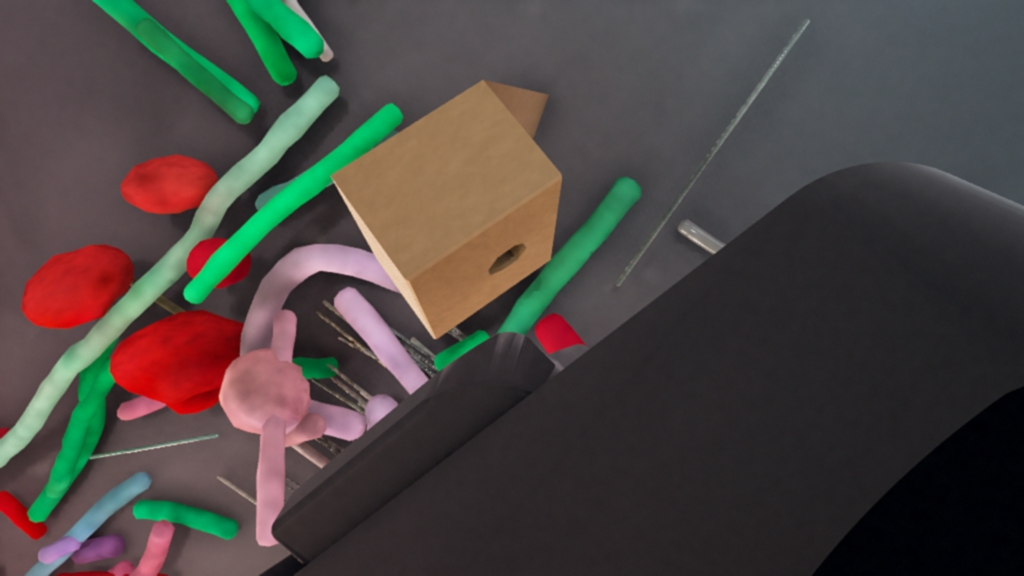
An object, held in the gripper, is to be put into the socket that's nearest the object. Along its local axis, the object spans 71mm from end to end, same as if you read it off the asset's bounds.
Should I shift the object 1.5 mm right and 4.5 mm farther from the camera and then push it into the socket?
Not yet. Swing the object's tail end 6° farther from the camera, pivoting on its leading end. Then make that move, and guide it straight in.
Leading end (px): (543, 319)
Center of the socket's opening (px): (507, 259)
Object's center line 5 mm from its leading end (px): (559, 341)
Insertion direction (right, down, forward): [-0.59, -0.77, 0.25]
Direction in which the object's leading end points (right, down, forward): [-0.54, -0.77, 0.34]
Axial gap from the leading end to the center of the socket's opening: 14.4 mm
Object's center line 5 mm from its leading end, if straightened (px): (560, 341)
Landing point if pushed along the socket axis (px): (496, 258)
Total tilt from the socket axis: 6°
